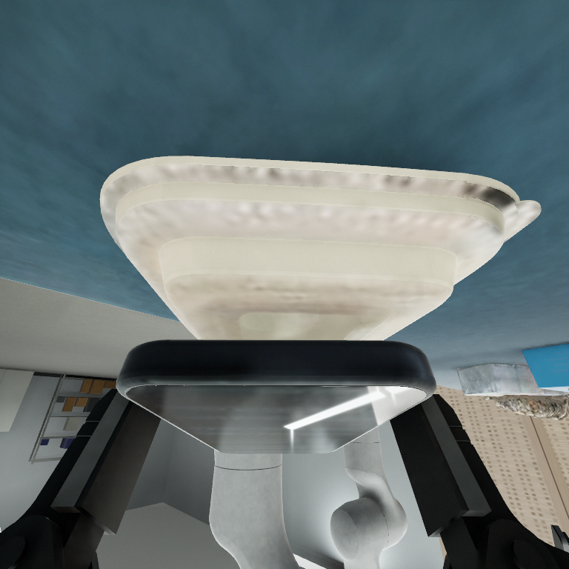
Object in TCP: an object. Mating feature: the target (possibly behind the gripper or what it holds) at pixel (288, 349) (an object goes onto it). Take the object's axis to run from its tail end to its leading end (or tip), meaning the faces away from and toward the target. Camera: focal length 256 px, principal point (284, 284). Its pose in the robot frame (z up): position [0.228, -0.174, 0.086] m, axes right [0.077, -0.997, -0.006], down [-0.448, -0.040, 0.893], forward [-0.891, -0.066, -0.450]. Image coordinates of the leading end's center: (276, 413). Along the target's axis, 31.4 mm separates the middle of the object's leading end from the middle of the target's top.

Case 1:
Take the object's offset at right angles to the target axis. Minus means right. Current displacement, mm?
6.2 mm
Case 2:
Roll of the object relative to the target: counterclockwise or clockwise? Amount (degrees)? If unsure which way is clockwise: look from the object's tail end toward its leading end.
3° counterclockwise
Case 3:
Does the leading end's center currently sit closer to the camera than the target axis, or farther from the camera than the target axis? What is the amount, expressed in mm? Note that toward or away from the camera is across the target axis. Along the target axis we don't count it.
Hard to tell from this view: somewhere between 5.0 mm closer and 6.0 mm farther. A closer look or another angle would help.
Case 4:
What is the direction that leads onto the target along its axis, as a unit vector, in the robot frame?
[0.00, 0.00, -1.00]
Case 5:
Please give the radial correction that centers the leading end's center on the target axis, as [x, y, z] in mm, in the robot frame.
[4.6, -5.9, 0.0]
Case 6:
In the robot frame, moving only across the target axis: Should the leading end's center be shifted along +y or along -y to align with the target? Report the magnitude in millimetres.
5.9 mm -y
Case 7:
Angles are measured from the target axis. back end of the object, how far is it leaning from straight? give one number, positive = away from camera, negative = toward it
-11°
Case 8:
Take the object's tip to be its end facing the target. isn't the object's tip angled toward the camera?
no
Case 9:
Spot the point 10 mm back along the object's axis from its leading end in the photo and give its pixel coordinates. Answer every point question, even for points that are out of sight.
(276, 435)
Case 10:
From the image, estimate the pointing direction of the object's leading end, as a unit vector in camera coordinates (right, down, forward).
[0.00, -0.79, 0.62]
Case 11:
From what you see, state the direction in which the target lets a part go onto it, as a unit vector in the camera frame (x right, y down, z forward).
[0.01, -0.89, 0.45]
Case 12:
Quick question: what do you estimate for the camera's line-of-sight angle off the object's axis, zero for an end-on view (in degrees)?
79
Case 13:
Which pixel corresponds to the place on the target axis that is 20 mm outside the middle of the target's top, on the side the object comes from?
(288, 388)
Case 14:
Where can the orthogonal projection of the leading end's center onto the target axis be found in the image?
(288, 413)
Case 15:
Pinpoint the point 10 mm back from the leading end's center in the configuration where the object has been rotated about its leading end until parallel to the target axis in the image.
(276, 435)
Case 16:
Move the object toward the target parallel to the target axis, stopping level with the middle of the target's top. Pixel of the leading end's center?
(277, 351)
